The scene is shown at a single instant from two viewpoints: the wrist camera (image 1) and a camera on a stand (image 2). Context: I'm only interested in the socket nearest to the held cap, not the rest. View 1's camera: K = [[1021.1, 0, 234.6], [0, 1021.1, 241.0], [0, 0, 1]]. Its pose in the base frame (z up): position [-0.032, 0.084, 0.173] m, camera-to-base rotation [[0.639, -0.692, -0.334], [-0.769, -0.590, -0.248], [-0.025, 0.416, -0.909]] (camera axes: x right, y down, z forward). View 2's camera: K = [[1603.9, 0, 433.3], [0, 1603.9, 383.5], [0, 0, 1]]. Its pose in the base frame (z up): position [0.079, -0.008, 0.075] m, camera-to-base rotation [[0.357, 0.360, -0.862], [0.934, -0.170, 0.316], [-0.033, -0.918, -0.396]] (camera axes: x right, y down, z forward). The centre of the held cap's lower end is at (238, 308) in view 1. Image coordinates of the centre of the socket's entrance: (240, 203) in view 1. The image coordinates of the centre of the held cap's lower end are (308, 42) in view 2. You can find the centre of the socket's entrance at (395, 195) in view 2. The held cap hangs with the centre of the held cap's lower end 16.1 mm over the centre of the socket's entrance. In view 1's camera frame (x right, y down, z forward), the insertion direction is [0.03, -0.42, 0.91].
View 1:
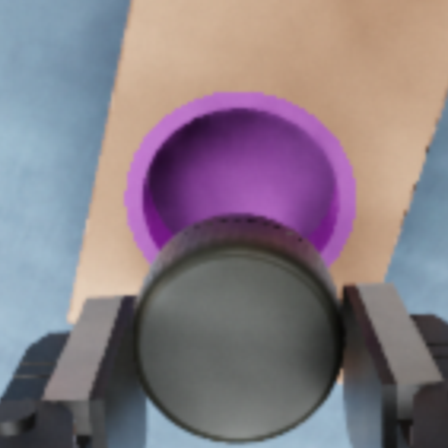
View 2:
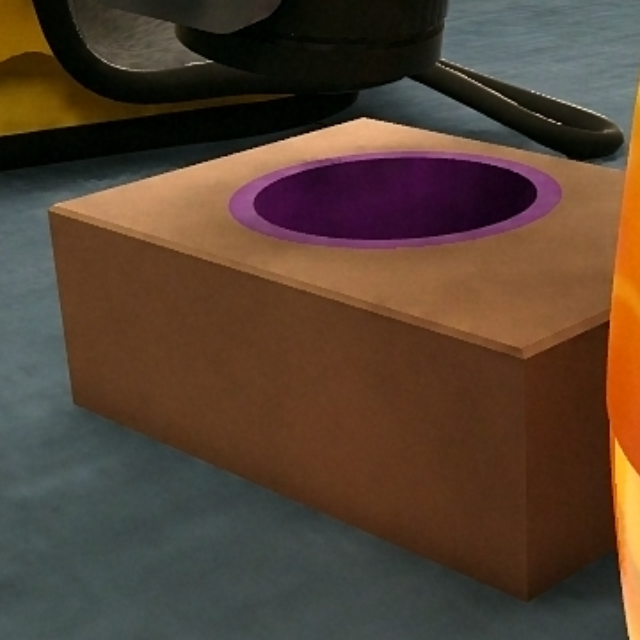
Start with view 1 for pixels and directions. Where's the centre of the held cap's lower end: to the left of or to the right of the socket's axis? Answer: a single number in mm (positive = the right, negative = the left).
1
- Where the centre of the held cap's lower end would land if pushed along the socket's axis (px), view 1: (240, 260)
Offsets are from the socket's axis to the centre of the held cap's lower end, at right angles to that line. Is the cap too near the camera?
No
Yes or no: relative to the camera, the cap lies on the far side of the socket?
Yes
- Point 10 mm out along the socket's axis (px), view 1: (239, 228)
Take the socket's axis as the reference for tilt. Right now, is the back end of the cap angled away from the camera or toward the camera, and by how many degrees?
Toward the camera, 9.8 degrees
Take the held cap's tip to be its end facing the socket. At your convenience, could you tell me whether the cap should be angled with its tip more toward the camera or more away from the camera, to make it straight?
Toward
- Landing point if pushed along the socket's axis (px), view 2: (317, 185)
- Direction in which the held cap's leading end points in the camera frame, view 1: [0.02, -0.25, 0.97]
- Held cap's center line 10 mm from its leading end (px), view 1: (237, 331)
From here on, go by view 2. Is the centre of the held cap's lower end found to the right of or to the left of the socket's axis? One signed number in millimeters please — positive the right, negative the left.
-9
